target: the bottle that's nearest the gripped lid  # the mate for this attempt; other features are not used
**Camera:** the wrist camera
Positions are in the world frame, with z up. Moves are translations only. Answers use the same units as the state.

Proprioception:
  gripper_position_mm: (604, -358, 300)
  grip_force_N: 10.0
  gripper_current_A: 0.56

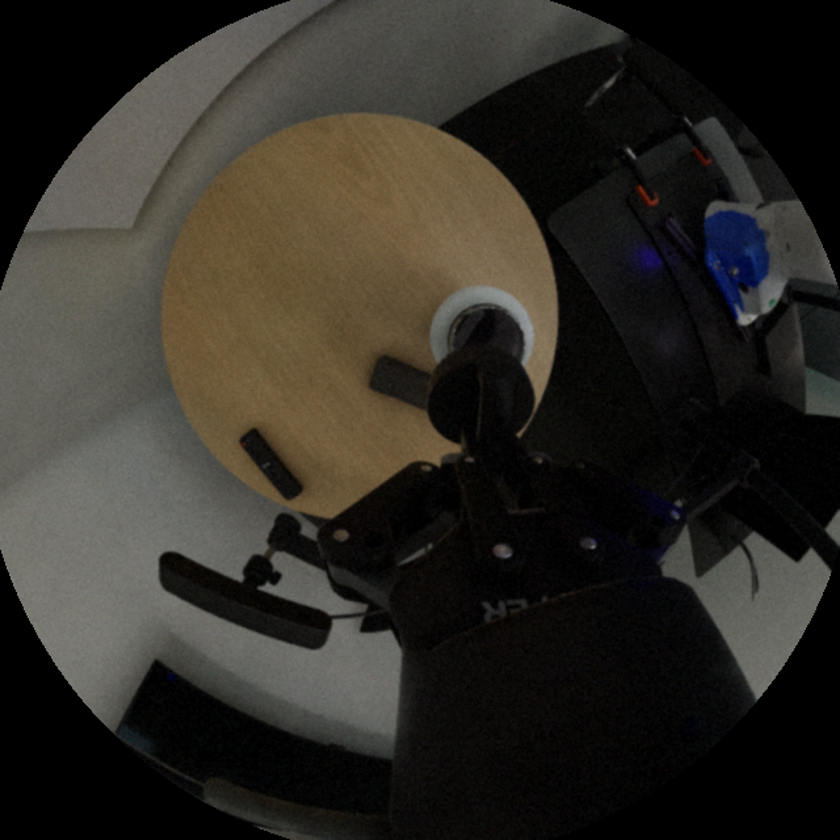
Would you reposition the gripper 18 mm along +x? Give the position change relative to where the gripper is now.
(18, 0, 0)
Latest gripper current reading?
0.56 A
